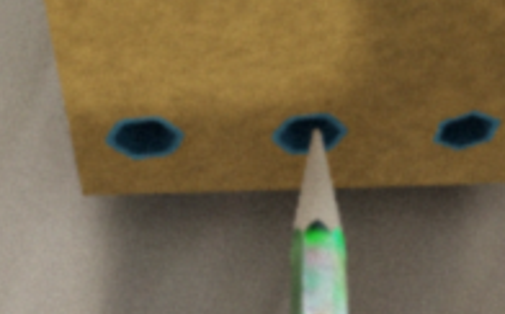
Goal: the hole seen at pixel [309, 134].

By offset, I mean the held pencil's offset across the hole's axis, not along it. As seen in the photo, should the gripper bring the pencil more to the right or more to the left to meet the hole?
It should bring it more to the left.

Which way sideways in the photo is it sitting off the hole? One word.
right

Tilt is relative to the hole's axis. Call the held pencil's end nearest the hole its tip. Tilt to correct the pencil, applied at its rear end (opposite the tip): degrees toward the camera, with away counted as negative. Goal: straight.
-9°

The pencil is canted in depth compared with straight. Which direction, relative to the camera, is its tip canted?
Away from the camera

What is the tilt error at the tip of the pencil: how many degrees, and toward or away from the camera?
9° away from the camera

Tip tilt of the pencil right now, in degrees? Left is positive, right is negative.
-5°

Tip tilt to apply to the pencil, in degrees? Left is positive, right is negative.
+5°

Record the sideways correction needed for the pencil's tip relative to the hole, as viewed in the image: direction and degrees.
Left, 5°

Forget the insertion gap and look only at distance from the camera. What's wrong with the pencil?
Too close to the camera.
